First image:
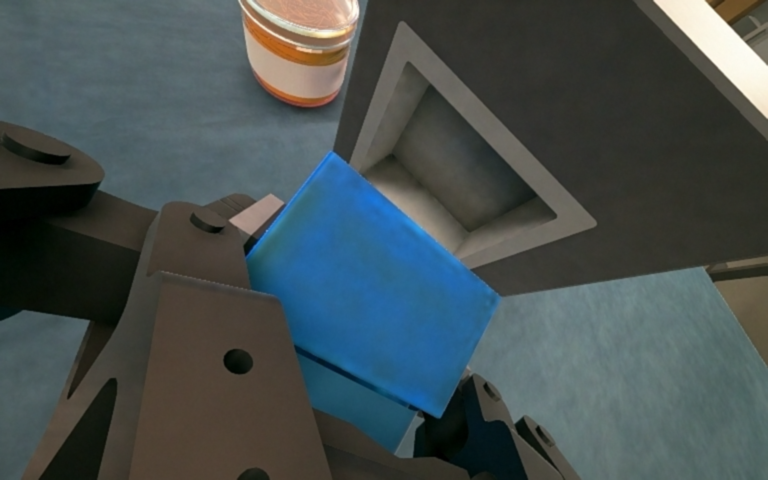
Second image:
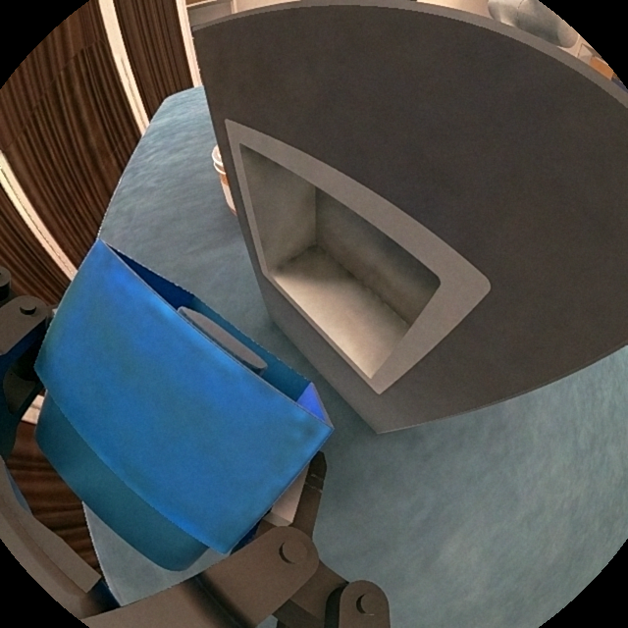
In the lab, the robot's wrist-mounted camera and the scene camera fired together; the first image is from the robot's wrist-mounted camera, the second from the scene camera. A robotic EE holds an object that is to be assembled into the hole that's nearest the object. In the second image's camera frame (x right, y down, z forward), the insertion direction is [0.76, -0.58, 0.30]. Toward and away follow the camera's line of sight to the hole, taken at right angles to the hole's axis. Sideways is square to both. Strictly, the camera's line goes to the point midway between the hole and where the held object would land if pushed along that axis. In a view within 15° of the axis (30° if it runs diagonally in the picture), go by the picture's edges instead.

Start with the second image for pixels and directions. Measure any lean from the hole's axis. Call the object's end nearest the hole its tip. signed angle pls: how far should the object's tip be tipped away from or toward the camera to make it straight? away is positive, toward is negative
+6°
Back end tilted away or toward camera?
away
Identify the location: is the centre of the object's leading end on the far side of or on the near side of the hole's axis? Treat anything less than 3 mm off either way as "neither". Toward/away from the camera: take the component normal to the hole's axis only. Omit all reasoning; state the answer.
neither
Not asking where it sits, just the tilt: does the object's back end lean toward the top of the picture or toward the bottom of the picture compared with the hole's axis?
Down
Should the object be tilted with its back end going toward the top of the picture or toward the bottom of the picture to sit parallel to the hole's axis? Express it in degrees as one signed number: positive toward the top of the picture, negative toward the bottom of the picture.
18
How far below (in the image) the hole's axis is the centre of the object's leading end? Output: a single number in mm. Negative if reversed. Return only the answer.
-0.4
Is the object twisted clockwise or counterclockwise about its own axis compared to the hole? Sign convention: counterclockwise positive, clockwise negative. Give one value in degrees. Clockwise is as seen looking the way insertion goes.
-16
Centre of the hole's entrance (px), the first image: (429, 191)
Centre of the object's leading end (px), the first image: (382, 235)
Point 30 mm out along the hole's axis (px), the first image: (384, 234)
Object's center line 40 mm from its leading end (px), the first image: (316, 333)
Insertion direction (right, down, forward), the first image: [0.64, -0.62, 0.46]
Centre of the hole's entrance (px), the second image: (313, 274)
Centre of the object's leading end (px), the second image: (230, 332)
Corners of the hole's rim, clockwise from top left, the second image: (238, 142), (443, 280), (370, 379), (268, 273)
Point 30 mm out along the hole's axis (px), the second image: (234, 331)
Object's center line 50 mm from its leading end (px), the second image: (150, 456)
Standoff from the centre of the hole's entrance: 31.1 mm
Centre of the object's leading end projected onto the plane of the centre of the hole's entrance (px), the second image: (313, 272)
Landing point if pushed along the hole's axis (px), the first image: (430, 190)
